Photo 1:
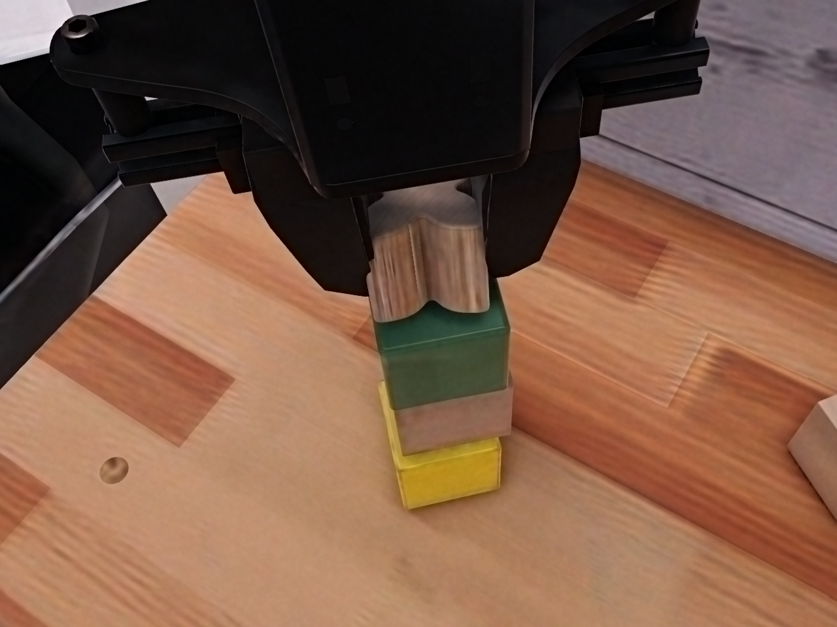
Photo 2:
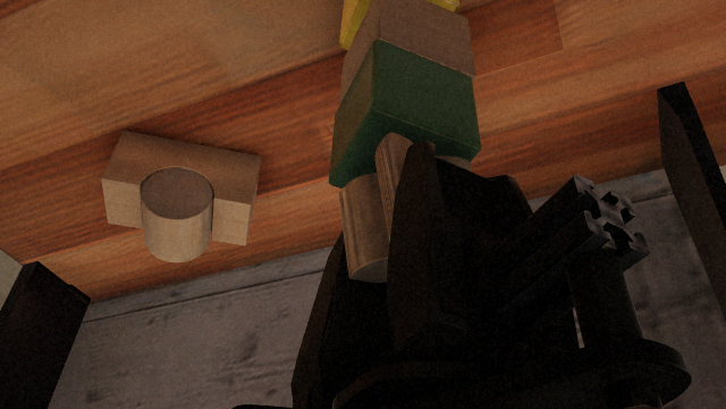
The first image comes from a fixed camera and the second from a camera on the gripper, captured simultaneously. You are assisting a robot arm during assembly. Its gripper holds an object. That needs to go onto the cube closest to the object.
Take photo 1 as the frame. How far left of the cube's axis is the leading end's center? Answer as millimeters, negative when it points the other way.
+0.5
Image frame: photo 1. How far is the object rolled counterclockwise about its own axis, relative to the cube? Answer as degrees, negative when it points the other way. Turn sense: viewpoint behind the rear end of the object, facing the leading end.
-7
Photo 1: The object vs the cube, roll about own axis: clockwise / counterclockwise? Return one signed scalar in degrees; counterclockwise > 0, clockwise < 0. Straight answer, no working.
-7
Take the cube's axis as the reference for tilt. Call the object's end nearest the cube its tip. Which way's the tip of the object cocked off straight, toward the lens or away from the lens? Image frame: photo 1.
Toward
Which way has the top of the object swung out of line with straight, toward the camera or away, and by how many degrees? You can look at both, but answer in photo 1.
Away from the camera, 10°
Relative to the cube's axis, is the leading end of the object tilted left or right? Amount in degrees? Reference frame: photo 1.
right, 1°
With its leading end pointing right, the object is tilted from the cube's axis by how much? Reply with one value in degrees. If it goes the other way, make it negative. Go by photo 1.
+1
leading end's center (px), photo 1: (429, 277)
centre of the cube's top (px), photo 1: (432, 285)
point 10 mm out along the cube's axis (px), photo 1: (430, 259)
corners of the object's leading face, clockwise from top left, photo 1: (372, 244), (481, 233), (492, 312), (374, 324)
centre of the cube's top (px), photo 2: (402, 168)
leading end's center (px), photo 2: (403, 177)
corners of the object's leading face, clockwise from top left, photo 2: (388, 129), (473, 159), (414, 217), (334, 195)
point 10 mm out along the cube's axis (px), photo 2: (402, 198)
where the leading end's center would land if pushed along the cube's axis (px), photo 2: (402, 166)
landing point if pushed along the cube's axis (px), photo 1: (430, 286)
